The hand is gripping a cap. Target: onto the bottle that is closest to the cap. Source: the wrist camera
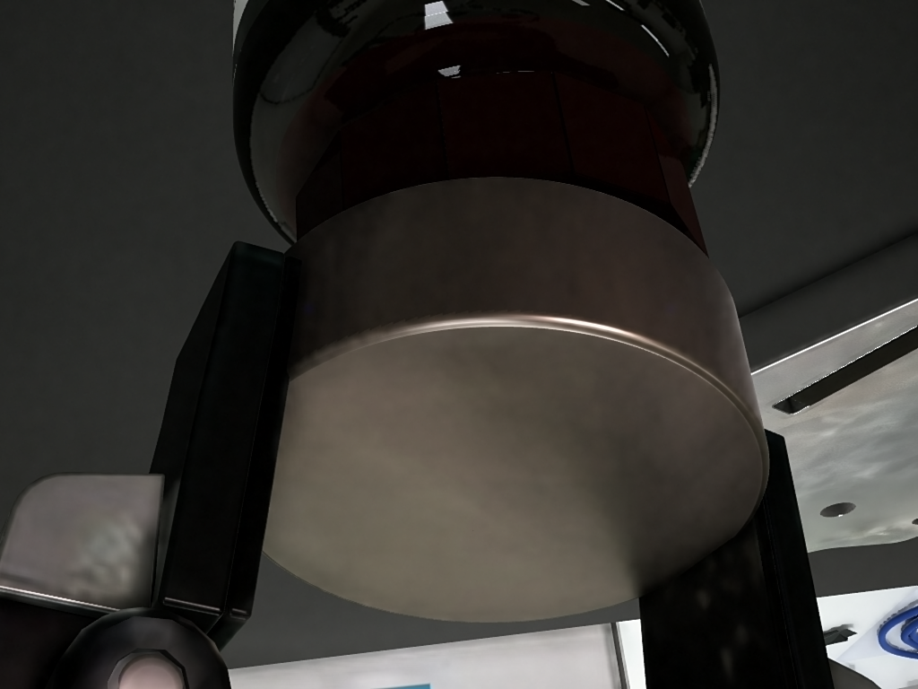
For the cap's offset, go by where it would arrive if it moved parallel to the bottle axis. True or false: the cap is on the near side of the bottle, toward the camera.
True
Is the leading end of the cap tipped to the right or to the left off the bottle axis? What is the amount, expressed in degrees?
5° right
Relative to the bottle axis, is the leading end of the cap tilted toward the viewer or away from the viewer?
Away
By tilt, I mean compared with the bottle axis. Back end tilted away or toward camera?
toward
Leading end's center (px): (490, 363)
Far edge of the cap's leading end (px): (508, 495)
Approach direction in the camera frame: [-0.10, -0.84, 0.54]
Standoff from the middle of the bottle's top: 8.7 mm
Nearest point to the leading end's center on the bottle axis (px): (514, 373)
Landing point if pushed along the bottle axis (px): (481, 299)
